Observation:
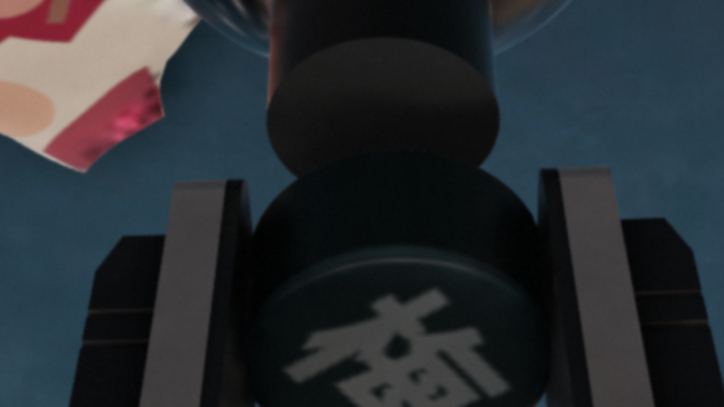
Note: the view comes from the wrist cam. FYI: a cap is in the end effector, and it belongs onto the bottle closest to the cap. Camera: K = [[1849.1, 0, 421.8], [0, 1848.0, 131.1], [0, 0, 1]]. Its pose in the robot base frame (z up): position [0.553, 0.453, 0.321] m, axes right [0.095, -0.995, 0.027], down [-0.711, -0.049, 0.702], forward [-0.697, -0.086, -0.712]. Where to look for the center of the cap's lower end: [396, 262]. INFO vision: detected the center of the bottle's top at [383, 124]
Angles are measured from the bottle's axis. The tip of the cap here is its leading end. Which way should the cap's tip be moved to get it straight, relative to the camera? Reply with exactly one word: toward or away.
toward

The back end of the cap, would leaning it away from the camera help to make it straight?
Yes
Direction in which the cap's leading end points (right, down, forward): [-0.03, -0.62, 0.78]

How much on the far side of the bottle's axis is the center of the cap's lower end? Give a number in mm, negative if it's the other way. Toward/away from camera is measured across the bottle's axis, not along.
7.4

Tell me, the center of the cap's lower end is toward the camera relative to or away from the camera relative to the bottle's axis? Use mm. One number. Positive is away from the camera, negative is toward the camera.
7.4
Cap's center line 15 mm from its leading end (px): [398, 369]
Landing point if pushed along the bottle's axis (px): [394, 174]

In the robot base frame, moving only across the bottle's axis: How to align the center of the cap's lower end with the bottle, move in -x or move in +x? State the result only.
+x

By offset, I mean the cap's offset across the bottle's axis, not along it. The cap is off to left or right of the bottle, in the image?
Right

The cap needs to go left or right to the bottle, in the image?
Left
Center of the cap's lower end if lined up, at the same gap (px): [385, 212]
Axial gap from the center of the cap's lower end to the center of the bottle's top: 12.4 mm

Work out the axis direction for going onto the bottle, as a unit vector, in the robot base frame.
[0.00, 0.00, -1.00]

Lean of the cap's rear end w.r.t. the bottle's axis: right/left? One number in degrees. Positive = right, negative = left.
0

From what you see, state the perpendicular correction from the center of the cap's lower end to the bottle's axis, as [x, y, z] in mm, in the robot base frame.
[7.3, 1.7, 0.0]

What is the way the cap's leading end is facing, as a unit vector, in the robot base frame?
[-0.11, -0.01, -0.99]
